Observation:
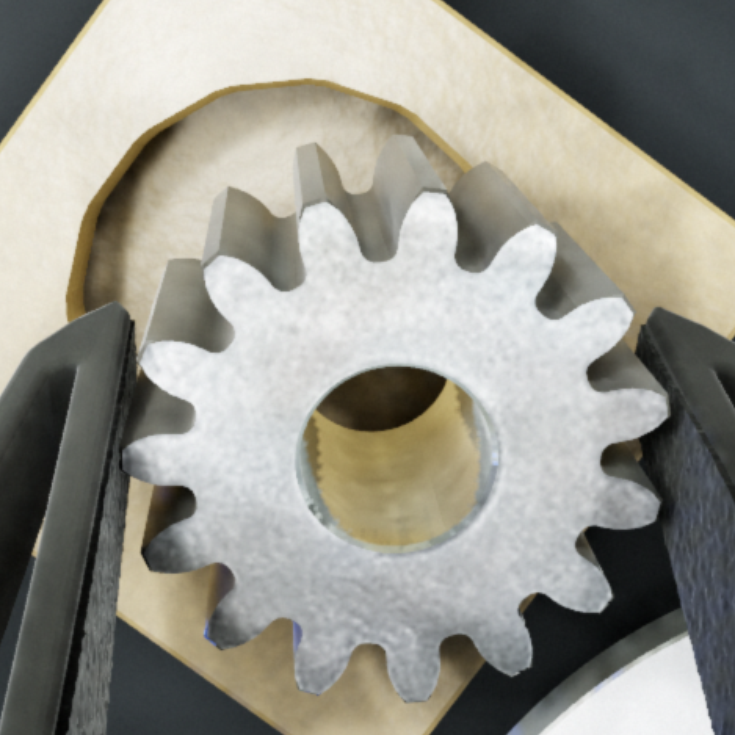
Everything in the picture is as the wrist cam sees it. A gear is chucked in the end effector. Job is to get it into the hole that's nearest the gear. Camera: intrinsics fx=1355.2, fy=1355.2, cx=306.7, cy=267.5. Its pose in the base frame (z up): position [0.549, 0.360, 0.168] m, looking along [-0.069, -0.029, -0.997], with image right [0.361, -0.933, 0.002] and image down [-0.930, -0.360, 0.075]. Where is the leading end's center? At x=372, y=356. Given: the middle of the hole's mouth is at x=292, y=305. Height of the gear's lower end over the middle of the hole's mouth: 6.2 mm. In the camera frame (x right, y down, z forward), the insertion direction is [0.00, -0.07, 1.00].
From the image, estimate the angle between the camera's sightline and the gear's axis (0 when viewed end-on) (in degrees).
19 deg

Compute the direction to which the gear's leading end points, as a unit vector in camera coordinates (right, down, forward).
[-0.03, -0.25, 0.97]

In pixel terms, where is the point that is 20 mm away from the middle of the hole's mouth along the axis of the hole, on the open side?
x=290, y=330

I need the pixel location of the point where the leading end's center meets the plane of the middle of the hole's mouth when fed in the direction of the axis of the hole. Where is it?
x=369, y=347

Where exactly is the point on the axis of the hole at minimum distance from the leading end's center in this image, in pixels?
x=291, y=312

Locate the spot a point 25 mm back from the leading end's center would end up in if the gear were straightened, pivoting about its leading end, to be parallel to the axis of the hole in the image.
x=389, y=402

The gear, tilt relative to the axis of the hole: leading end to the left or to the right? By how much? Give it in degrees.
Left, 1 deg

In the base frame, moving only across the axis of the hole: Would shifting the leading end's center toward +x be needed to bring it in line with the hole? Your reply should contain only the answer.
Yes

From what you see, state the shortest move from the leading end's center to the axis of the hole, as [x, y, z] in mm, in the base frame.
[1.1, 8.6, 0.0]

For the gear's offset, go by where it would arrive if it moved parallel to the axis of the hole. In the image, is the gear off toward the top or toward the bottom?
Bottom

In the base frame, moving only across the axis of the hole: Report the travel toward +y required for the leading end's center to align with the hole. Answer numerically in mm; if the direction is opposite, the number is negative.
9

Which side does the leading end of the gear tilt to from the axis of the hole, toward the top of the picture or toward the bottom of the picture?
Up
